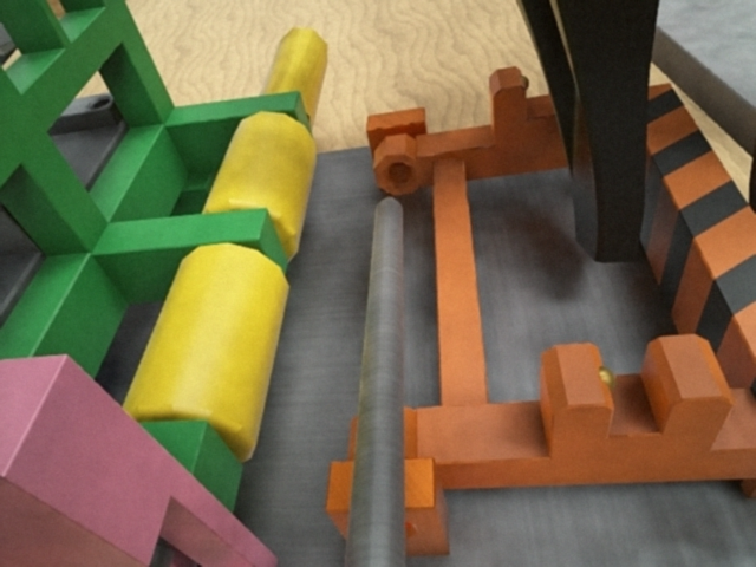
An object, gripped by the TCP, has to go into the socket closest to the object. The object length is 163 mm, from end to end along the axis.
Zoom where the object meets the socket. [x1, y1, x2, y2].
[270, 50, 540, 320]
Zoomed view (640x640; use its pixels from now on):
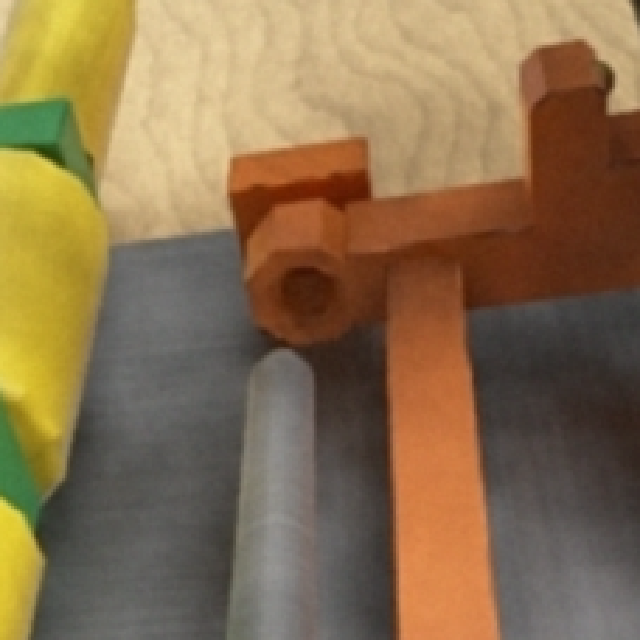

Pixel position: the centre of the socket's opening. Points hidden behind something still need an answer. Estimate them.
(306, 297)

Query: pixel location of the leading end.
(282, 359)

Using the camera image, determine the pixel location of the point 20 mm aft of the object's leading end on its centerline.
(279, 458)

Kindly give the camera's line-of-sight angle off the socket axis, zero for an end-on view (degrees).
36.2

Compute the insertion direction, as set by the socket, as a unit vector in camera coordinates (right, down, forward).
[0.04, -0.74, 0.68]

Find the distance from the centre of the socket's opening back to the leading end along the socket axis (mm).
19.6

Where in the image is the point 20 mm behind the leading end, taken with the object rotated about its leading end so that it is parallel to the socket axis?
(276, 505)

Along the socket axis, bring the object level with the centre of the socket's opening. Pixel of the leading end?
(288, 244)

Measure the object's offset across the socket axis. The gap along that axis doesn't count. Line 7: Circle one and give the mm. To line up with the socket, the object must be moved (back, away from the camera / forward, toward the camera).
Back, away from the camera, 6.9 mm

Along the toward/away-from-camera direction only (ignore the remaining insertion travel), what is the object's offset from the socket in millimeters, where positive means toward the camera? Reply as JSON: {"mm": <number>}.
{"mm": 6.9}

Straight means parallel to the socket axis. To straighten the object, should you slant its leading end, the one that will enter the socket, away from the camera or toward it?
toward

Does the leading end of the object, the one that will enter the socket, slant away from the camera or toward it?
away
